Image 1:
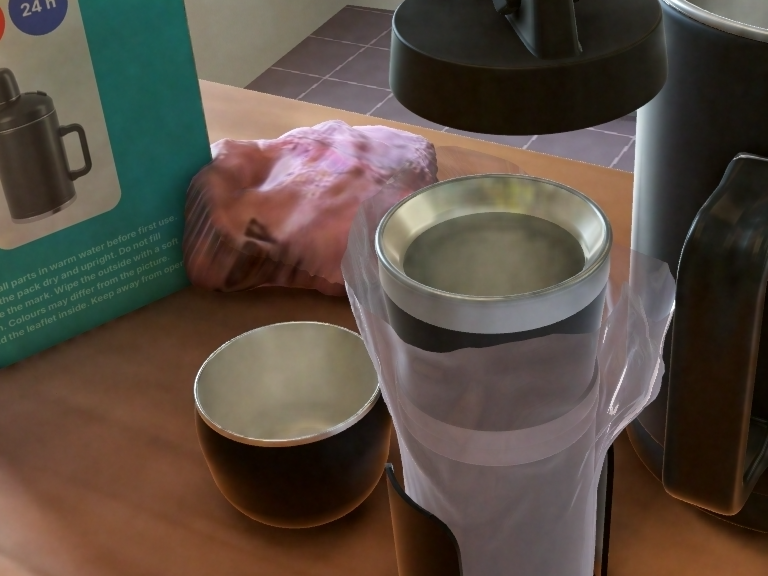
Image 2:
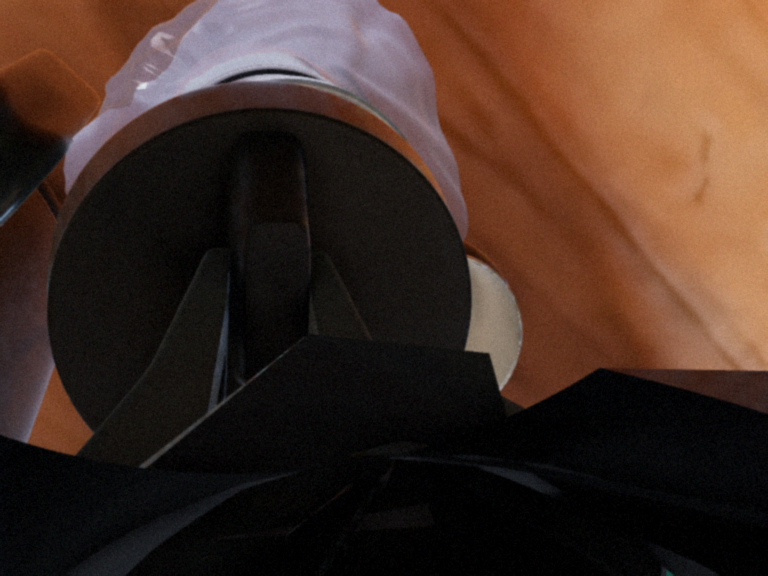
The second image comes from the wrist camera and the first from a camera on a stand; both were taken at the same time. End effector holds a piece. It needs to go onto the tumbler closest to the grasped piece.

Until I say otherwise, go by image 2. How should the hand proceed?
Shift the piece 9 mm to the right and 5 mm away from the viewer. Then push it straight on.
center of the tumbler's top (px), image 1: (492, 231)
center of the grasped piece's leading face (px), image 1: (526, 71)
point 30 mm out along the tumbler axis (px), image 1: (489, 140)
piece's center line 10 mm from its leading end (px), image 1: (526, 37)
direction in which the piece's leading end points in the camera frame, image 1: [0.08, 0.82, 0.56]
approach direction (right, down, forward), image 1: [0.07, 0.82, 0.57]
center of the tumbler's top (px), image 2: (290, 227)
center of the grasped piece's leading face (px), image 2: (262, 286)
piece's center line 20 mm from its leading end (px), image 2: (270, 327)
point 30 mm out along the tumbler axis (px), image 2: (303, 266)
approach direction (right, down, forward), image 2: [-0.19, -0.33, 0.93]
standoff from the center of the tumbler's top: 51 mm
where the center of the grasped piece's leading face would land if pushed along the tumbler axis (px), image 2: (248, 215)
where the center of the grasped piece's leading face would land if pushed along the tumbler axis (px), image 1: (528, 231)

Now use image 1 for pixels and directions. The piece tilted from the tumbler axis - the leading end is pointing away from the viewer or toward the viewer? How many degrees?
0 deg

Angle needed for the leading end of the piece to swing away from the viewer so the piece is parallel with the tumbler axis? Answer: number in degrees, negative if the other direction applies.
0
